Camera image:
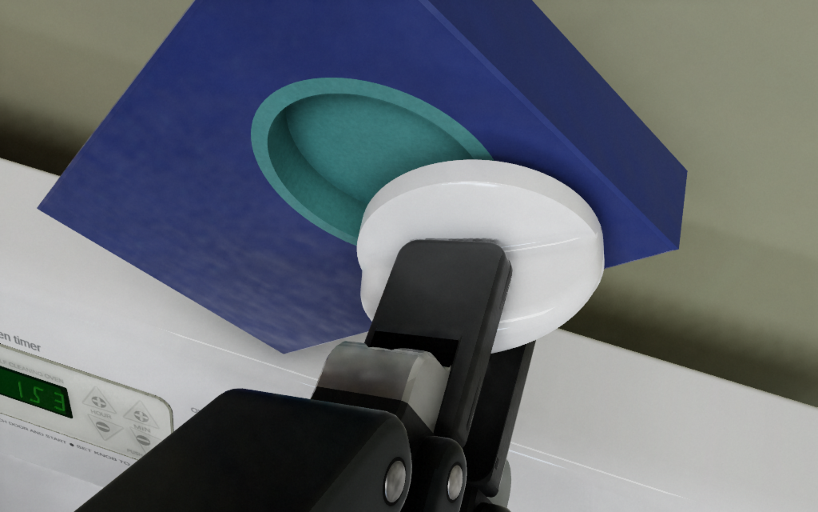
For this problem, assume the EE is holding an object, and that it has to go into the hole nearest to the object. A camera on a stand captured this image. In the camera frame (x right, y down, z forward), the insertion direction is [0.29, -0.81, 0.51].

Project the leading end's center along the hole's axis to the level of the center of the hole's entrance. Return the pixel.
(489, 212)
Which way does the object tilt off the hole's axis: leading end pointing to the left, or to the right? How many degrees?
left, 8°
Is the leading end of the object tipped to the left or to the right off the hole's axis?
left
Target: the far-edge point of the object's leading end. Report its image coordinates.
(451, 307)
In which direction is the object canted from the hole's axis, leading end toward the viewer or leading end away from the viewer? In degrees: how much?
away, 6°
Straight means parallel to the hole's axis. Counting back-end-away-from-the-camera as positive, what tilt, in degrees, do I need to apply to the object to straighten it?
6 degrees
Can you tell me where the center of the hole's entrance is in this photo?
(376, 182)
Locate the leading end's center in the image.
(479, 245)
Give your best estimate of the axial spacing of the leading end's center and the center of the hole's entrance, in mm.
9 mm
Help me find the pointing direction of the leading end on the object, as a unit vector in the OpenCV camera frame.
[0.13, -0.79, 0.60]
